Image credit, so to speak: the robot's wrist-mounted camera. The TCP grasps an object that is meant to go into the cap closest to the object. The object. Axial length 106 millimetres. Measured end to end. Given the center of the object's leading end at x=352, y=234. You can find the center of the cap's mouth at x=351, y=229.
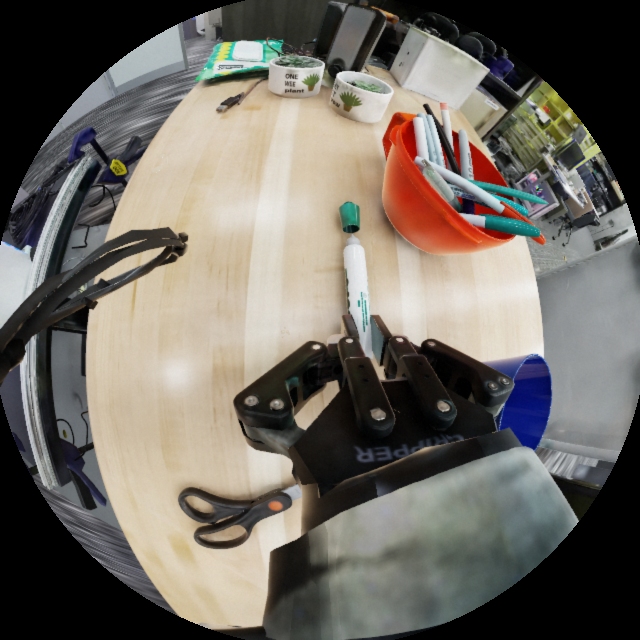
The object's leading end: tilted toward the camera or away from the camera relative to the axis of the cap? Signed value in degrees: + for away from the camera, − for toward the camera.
+5
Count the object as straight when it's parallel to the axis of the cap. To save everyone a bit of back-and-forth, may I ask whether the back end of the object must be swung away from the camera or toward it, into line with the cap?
Away
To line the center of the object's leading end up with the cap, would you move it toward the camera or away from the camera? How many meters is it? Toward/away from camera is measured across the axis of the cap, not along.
0.0020 m toward
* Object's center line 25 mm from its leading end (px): x=354, y=259
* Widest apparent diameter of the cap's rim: 16 px
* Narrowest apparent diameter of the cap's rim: 8 px
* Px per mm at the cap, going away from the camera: 0.6
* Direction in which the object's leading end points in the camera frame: [-0.02, -0.98, 0.22]
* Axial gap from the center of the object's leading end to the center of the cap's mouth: 0.0042 m
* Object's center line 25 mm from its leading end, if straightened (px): x=354, y=260
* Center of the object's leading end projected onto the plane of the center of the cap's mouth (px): x=351, y=230
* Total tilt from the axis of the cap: 5 degrees
